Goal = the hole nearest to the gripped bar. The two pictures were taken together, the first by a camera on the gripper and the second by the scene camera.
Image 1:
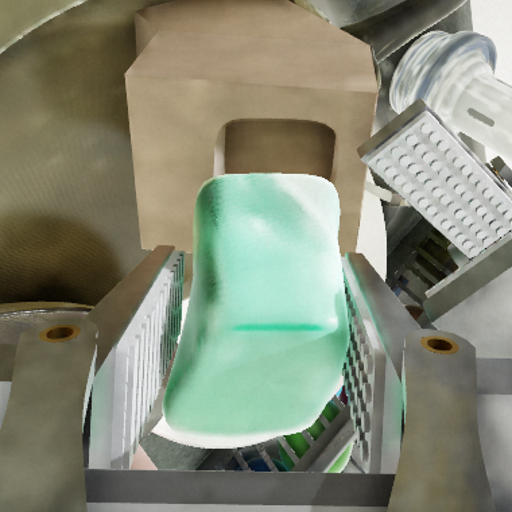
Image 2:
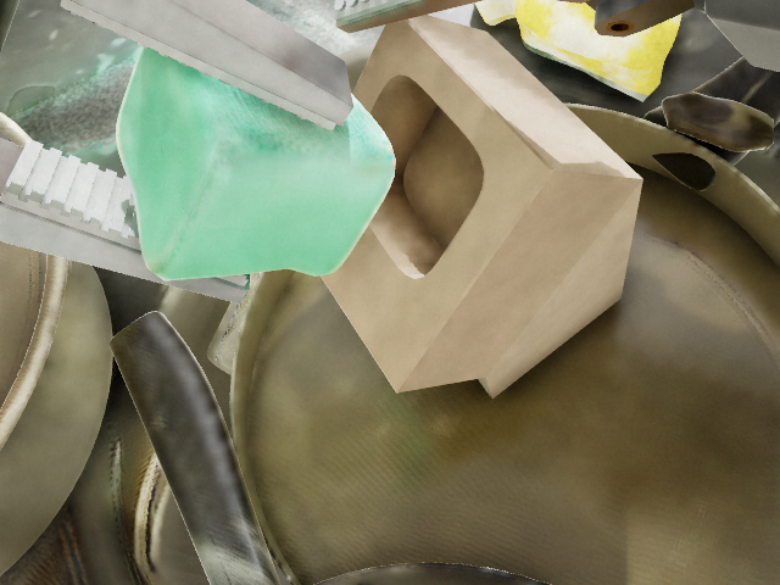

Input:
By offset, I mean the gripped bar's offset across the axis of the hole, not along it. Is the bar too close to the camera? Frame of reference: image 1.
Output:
Yes.
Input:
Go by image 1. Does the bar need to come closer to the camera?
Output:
No.
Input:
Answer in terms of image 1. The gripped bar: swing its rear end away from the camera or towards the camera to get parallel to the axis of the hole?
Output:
towards
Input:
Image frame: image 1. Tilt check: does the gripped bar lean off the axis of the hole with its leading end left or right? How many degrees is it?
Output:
4° left
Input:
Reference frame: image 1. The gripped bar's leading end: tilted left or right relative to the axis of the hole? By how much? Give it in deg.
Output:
4° left
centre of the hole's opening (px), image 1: (273, 179)
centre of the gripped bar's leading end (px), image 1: (264, 236)
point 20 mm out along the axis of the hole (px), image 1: (268, 219)
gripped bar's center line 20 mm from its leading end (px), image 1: (260, 296)
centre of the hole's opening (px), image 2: (407, 176)
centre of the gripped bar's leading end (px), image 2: (315, 165)
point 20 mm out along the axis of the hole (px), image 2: (348, 171)
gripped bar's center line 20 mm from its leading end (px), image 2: (248, 158)
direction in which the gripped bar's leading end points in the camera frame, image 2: [0.68, -0.05, 0.73]
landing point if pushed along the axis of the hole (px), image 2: (403, 172)
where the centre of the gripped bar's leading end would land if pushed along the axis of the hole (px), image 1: (273, 175)
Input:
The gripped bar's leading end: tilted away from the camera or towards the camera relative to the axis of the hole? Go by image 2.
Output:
away
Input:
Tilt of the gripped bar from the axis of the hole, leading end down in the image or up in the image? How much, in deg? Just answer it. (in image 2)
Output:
1° down
